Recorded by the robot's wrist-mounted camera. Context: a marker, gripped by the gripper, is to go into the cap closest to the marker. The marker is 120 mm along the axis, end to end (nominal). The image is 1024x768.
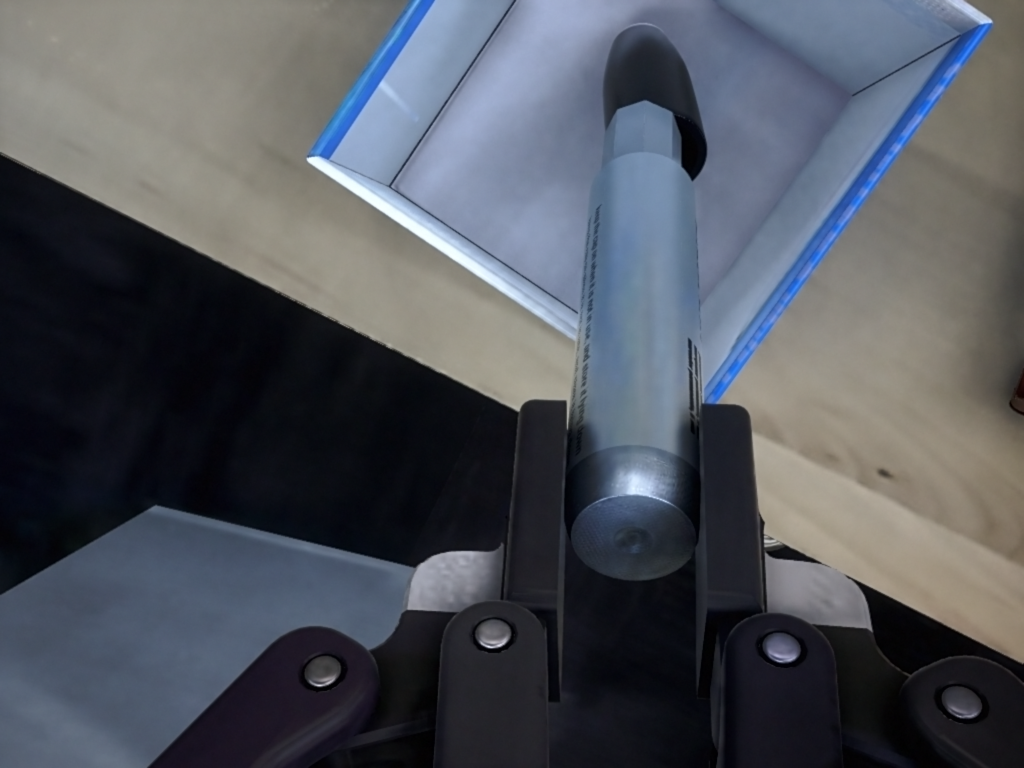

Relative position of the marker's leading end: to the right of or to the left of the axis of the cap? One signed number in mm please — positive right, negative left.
-2.5
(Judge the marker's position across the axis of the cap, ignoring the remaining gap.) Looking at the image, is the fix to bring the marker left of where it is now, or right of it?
The fix is to bring it right.
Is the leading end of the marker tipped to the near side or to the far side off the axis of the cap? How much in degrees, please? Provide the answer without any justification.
5° to the far side
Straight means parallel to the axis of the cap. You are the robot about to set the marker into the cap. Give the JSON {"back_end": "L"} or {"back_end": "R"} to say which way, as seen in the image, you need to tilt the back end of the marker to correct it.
{"back_end": "R"}
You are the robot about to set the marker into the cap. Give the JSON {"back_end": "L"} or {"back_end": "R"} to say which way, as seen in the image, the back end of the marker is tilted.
{"back_end": "L"}
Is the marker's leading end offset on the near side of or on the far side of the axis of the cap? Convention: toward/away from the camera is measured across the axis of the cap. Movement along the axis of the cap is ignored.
Near side
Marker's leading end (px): [642, 135]
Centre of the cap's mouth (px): [657, 156]
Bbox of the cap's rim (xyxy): [617, 120, 698, 189]
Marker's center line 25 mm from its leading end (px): [640, 194]
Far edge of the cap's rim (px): [662, 189]
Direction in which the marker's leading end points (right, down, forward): [0.10, -0.64, 0.76]
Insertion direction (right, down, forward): [0.00, -0.69, 0.72]
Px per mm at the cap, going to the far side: 3.8
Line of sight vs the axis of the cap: 33°
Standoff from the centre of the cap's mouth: 3.9 mm
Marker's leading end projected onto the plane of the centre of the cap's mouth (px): [641, 125]
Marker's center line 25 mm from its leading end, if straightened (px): [652, 202]
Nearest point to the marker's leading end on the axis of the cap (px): [659, 165]
